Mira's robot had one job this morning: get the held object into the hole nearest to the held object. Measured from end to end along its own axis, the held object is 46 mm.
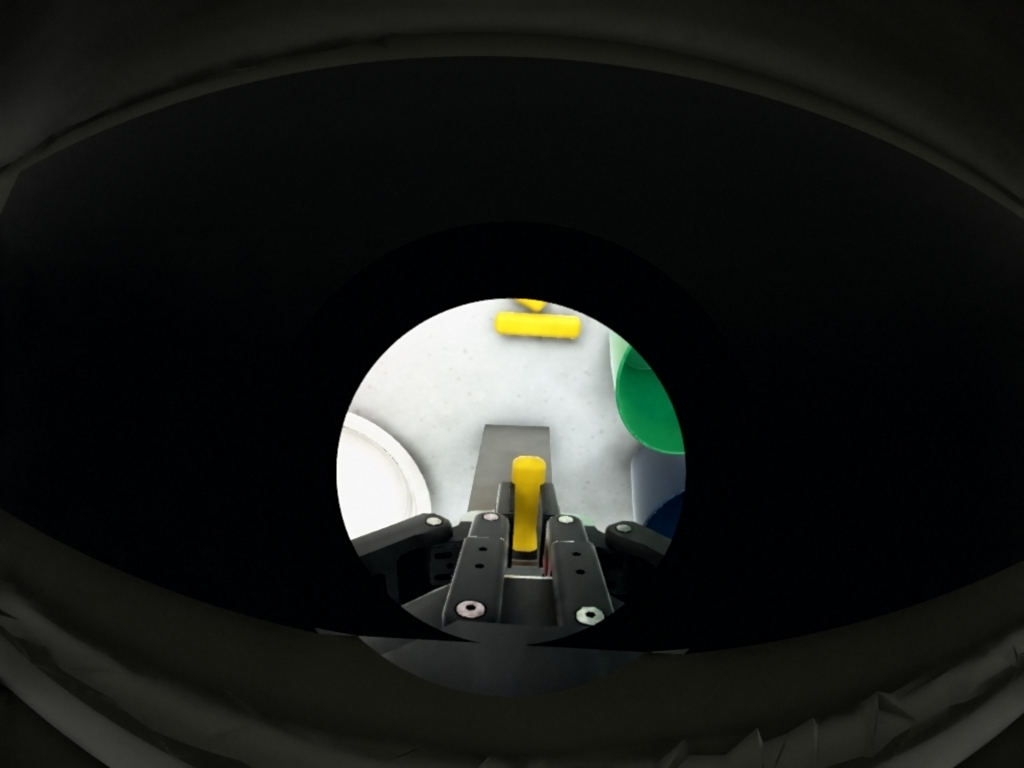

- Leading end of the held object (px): [523, 548]
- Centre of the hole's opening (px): [524, 551]
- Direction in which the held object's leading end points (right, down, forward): [-0.05, 0.96, 0.27]
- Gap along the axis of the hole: 4 mm
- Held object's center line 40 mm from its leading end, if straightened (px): [526, 477]
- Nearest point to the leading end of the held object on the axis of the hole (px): [524, 545]
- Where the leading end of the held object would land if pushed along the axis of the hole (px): [523, 553]
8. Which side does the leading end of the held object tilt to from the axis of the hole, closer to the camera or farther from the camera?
Closer
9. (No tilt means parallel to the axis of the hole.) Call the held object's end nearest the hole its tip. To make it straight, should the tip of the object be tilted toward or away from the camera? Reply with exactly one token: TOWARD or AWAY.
AWAY
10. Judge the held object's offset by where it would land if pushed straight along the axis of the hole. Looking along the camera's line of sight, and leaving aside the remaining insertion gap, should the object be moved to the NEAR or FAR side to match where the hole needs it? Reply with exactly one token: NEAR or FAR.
FAR
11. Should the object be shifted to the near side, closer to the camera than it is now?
No
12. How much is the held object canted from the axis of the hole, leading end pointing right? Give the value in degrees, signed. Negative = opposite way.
-1
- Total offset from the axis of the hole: 2 mm
